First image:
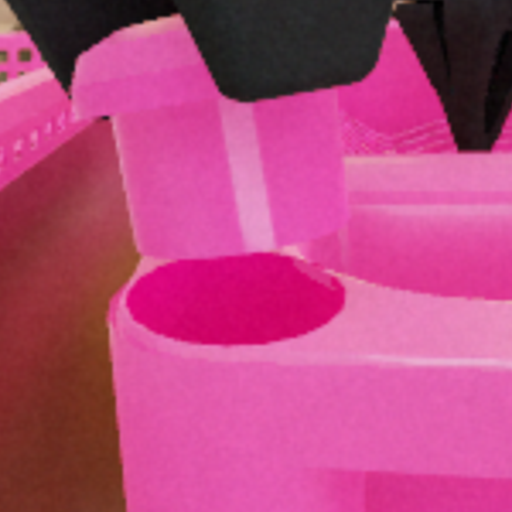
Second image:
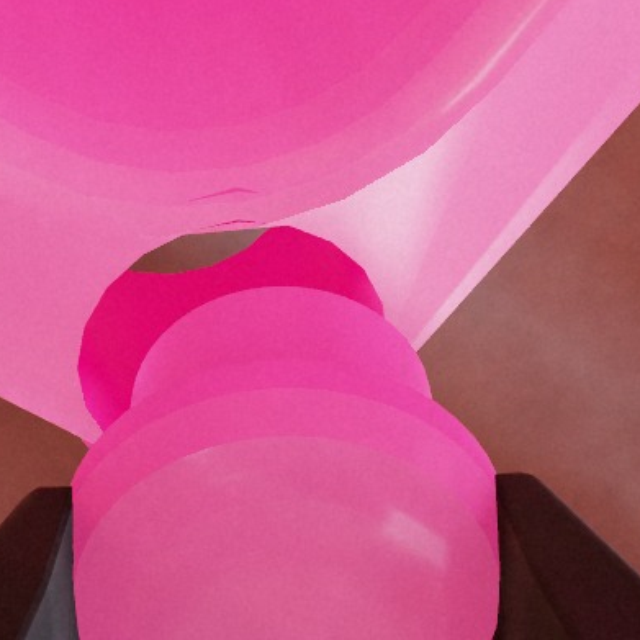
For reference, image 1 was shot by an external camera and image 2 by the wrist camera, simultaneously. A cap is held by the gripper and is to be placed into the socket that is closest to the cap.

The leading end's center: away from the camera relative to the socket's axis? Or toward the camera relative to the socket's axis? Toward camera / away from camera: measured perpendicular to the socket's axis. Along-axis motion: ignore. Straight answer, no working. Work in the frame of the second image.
Away
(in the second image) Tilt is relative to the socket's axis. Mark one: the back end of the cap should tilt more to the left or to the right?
right
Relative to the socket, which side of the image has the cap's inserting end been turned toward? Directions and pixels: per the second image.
Right
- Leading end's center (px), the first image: [241, 231]
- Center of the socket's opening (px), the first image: [234, 293]
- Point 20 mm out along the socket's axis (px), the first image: [227, 112]
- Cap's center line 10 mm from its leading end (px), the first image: [227, 135]
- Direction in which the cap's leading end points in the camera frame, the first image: [0.16, 0.98, 0.14]
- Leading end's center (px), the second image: [281, 411]
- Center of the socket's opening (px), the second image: [234, 353]
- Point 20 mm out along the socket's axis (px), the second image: [288, 520]
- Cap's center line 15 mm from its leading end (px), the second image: [285, 551]
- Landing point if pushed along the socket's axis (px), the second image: [260, 352]
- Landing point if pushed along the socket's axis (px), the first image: [244, 300]
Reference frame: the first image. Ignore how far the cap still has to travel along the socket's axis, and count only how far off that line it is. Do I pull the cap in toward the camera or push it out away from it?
Push it out away from the camera, 2 mm.
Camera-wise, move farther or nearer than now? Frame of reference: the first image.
Farther
